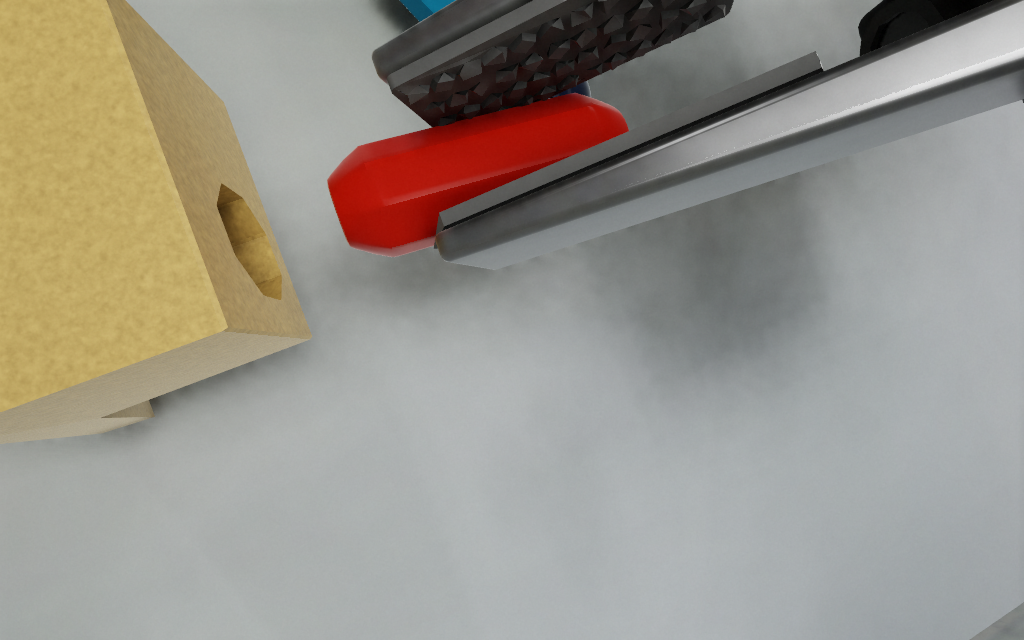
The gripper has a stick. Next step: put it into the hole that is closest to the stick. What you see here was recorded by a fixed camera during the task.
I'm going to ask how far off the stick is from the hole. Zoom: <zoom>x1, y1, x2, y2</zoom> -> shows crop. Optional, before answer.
<zoom>140, 0, 710, 570</zoom>
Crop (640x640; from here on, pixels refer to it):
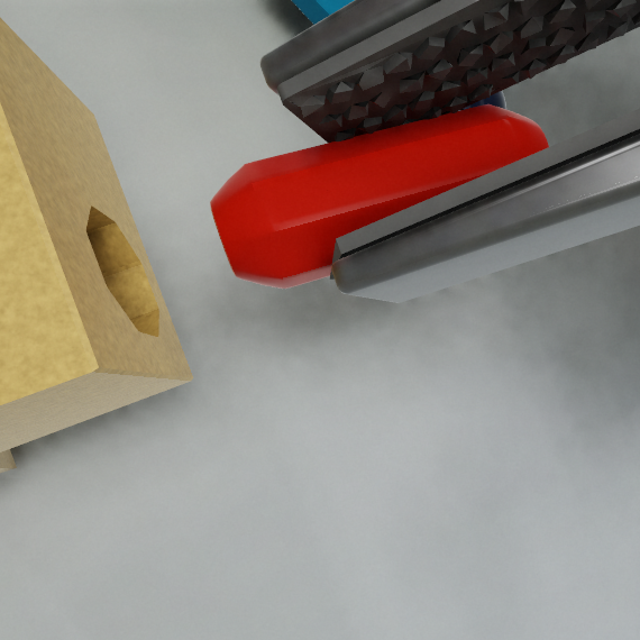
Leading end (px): (222, 240)
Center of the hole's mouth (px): (126, 274)
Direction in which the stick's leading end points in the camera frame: [-0.93, 0.31, -0.21]
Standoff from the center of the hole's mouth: 14.0 mm
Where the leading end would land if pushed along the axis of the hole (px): (126, 274)

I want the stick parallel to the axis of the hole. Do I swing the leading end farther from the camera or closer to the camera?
Farther

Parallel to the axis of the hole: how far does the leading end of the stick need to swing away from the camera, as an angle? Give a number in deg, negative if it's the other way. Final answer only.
5

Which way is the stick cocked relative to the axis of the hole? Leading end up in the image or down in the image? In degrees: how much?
Up, 4°

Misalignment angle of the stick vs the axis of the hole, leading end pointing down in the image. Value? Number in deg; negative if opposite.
-4
